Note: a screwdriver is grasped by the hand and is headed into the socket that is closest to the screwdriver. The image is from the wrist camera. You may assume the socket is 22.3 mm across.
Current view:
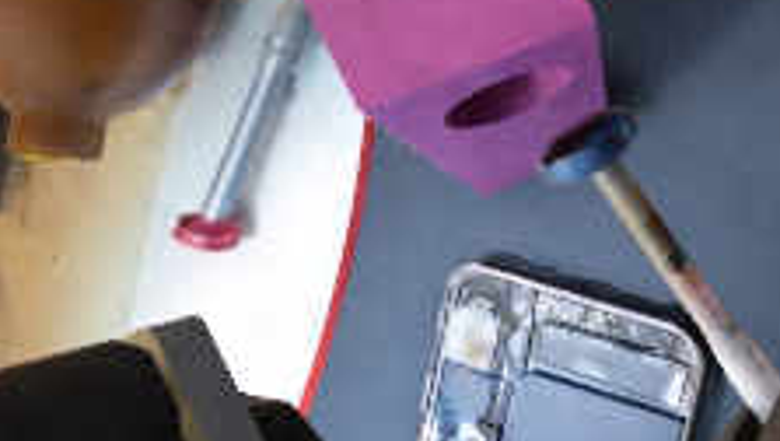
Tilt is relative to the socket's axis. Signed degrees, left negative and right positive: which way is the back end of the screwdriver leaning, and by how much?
+9°
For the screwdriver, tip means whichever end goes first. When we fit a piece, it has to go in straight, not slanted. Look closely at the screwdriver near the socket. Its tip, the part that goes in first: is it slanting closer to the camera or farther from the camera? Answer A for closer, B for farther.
A
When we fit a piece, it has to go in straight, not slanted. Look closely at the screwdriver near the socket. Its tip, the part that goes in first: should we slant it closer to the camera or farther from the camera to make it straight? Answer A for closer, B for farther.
B
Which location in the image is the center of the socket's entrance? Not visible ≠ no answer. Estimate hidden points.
(511, 98)
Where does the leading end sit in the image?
(575, 125)
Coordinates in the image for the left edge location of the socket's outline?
(445, 125)
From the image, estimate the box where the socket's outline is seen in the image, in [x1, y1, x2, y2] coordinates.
[444, 67, 573, 128]
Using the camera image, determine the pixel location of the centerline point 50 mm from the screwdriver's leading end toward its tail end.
(719, 331)
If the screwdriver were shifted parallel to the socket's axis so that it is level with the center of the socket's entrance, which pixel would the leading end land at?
(557, 89)
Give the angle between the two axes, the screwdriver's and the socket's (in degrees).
21 deg
